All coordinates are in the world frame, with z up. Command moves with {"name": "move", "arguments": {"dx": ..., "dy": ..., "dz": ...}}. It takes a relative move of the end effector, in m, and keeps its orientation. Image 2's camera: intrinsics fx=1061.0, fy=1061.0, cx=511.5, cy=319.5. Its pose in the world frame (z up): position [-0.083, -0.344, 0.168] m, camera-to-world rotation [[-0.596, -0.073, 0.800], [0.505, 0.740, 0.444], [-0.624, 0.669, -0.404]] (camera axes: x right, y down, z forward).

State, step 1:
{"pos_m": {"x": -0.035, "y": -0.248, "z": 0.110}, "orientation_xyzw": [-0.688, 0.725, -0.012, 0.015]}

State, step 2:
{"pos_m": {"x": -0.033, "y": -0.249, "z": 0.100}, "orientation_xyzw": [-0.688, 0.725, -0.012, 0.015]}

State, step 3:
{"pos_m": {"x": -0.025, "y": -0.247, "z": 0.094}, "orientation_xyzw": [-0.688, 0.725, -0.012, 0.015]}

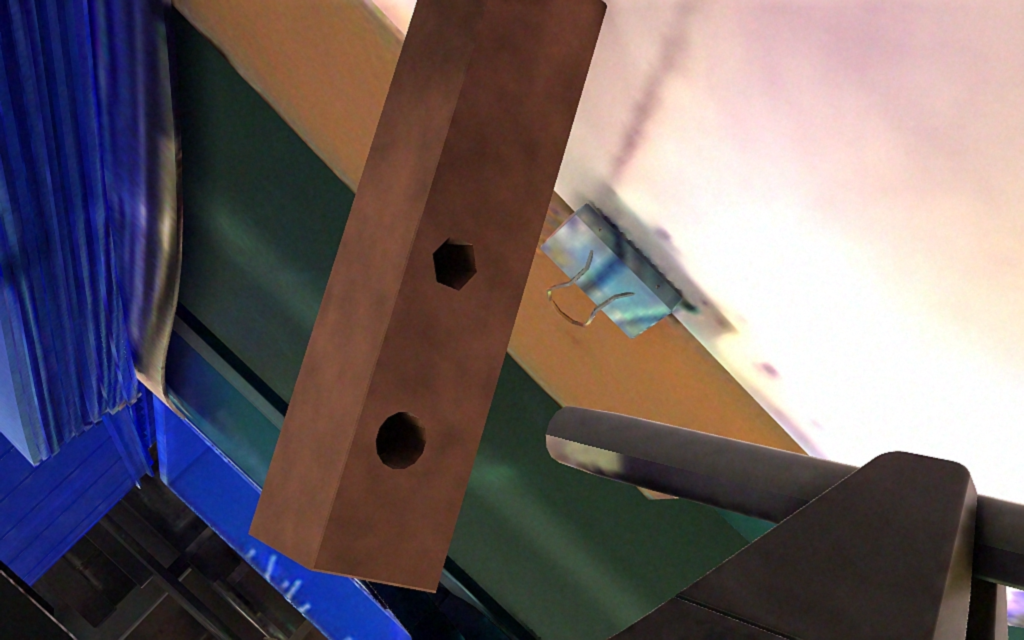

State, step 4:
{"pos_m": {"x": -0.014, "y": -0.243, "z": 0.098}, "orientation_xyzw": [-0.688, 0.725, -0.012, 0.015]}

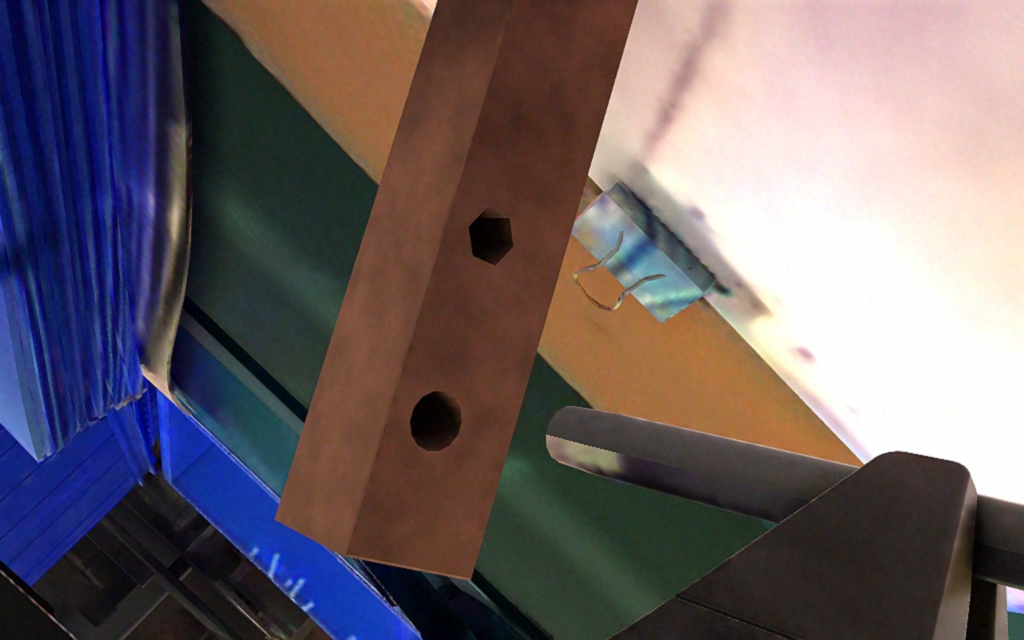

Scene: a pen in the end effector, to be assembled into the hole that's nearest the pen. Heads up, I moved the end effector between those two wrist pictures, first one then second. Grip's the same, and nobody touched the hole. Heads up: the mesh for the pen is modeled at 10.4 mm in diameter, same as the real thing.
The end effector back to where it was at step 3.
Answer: {"name": "move", "arguments": {"dx": -0.011, "dy": -0.004, "dz": -0.004}}
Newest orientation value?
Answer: [-0.688, 0.725, -0.012, 0.015]
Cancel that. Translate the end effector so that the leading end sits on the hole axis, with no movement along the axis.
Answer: {"name": "move", "arguments": {"dx": 0.000, "dy": -0.001, "dz": 0.005}}
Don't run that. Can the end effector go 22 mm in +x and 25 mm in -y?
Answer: {"name": "move", "arguments": {"dx": 0.022, "dy": -0.025, "dz": 0.000}}
